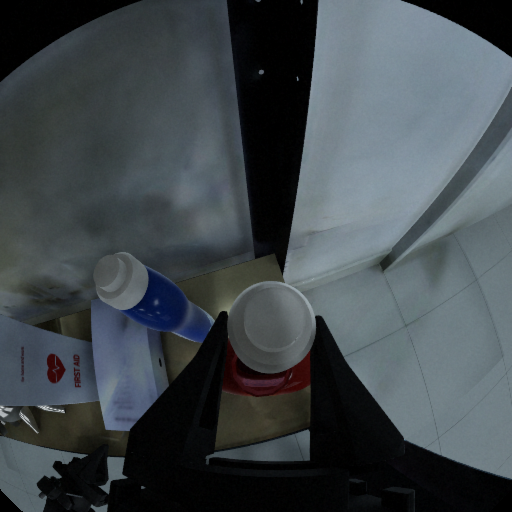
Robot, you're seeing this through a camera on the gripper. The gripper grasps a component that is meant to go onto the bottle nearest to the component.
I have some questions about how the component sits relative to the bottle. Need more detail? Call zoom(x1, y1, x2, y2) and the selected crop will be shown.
zoom(190, 260, 370, 440)
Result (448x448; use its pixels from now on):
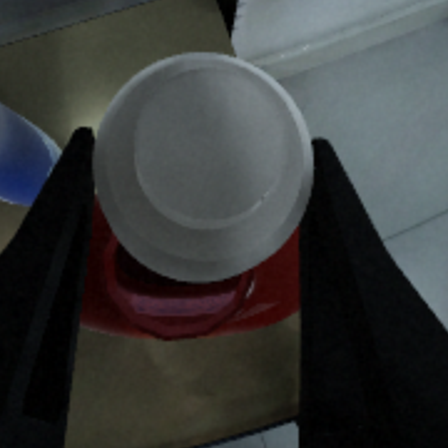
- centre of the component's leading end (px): [199, 178]
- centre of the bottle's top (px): [176, 265]
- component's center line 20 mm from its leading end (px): [204, 158]
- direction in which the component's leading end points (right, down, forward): [0.01, 0.49, 0.87]
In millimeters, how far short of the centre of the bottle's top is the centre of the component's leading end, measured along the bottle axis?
Unclear when looking along the axis: roughly 17 to 34 mm. A side view would settle it.
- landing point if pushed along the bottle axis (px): [197, 188]
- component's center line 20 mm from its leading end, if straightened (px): [200, 166]
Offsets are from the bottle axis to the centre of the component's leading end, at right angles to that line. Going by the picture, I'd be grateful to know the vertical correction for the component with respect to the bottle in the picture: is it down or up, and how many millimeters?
Down, 20.5 mm
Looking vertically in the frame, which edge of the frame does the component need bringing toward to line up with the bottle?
The bottom edge
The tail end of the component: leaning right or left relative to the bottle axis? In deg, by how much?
2° right
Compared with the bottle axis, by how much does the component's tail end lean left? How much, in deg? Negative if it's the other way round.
-2
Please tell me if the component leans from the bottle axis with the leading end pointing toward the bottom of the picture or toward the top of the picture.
down
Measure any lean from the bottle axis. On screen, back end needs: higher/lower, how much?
Lower, 4°
